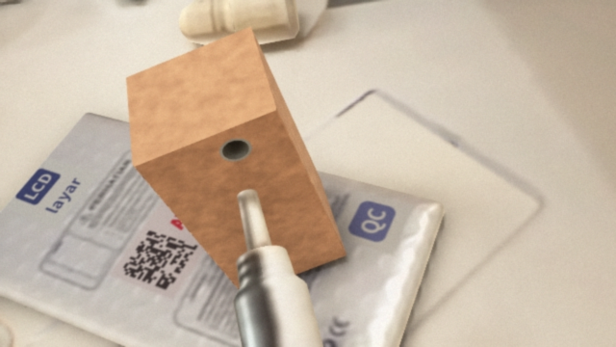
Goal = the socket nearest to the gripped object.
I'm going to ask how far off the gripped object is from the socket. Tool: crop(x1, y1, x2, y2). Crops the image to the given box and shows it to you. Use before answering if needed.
crop(150, 120, 350, 320)
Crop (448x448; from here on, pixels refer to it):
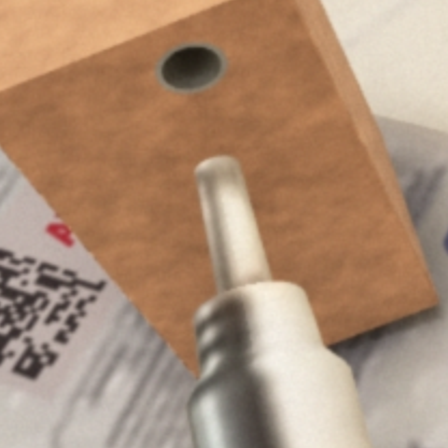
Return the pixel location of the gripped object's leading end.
[217, 167]
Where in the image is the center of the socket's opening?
[191, 68]
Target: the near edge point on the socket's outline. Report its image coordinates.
[186, 47]
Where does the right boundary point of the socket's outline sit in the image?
[221, 61]
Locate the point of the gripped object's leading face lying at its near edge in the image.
[214, 156]
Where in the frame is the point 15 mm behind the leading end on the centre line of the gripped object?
[245, 290]
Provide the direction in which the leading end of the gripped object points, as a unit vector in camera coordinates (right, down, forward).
[-0.25, -0.84, 0.49]
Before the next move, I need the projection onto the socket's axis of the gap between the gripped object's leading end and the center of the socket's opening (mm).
11.4
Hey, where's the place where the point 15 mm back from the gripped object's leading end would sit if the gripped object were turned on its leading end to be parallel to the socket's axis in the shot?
[242, 277]
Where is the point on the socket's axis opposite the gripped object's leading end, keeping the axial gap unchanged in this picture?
[208, 143]
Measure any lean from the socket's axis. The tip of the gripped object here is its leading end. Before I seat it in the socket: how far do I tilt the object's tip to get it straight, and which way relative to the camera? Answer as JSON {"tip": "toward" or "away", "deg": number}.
{"tip": "away", "deg": 10.6}
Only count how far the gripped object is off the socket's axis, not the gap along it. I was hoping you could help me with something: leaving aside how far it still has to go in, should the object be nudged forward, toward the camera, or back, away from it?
forward
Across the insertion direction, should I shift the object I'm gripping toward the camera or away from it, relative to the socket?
I should shift it toward the camera.
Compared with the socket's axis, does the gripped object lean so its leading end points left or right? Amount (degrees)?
0.0°
